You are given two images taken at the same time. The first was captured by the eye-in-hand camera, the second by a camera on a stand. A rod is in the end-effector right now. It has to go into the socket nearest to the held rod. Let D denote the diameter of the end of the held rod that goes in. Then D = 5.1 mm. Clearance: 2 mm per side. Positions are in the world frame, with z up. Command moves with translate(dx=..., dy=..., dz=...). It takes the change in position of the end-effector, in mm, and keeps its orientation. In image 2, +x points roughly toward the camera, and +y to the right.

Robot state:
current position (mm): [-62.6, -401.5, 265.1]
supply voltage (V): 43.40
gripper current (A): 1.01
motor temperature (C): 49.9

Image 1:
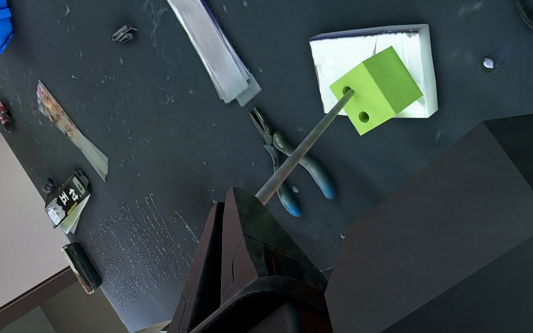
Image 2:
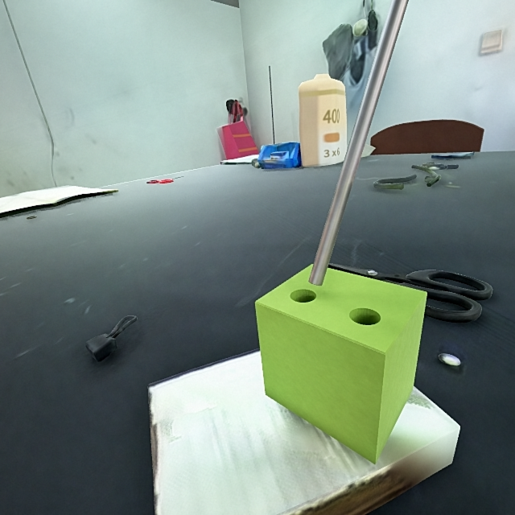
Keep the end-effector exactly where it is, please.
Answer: translate(dx=0.0, dy=0.0, dz=0.0)
